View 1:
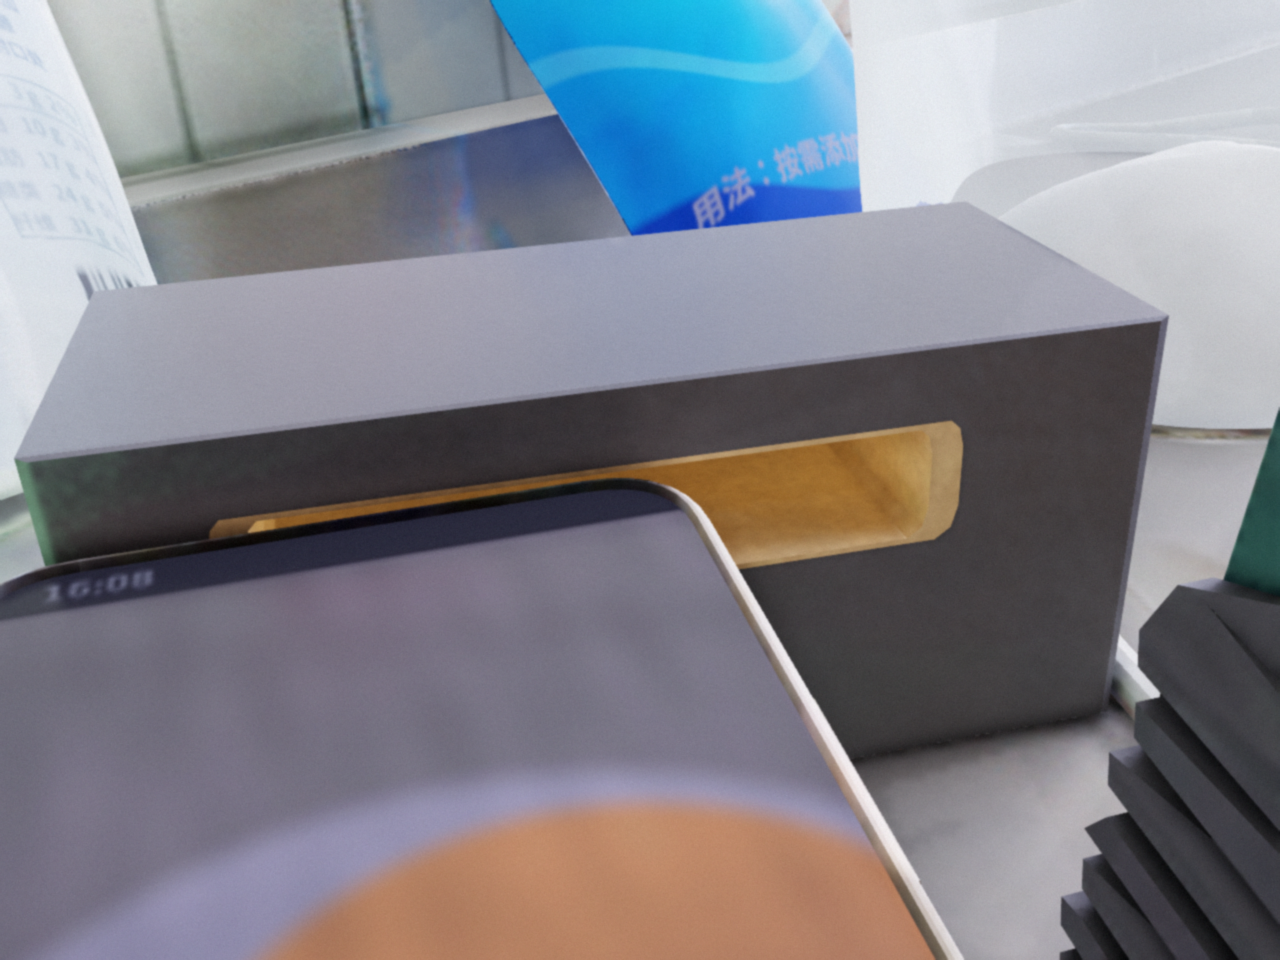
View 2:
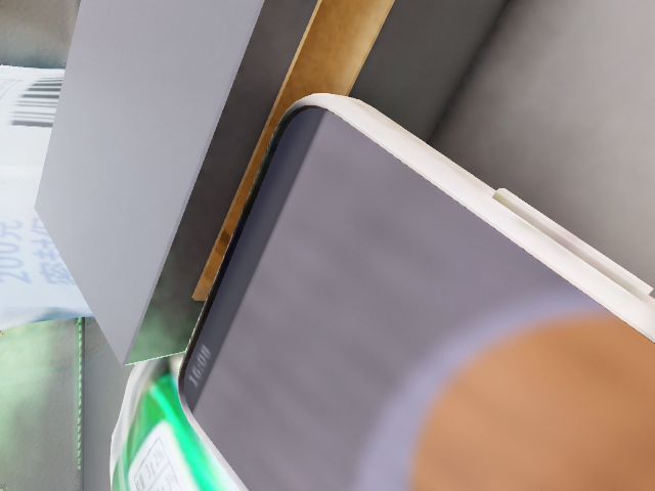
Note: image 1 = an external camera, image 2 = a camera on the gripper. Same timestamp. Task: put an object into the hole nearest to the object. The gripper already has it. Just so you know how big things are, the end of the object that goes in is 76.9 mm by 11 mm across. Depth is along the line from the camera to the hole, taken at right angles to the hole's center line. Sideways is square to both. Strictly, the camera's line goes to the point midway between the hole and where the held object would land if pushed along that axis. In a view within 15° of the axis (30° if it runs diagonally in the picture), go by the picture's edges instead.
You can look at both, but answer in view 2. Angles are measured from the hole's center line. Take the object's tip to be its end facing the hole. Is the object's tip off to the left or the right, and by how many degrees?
The left, 5°
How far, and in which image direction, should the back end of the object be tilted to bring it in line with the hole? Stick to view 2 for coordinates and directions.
5° to the left
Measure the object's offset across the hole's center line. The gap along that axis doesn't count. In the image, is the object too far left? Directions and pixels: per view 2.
Yes
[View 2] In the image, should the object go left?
No
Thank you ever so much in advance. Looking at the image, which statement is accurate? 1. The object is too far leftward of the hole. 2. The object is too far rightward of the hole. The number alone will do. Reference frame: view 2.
1
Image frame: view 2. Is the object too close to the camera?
No.
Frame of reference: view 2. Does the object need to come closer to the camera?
Yes.
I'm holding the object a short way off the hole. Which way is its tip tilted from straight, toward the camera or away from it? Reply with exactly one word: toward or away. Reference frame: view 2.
toward
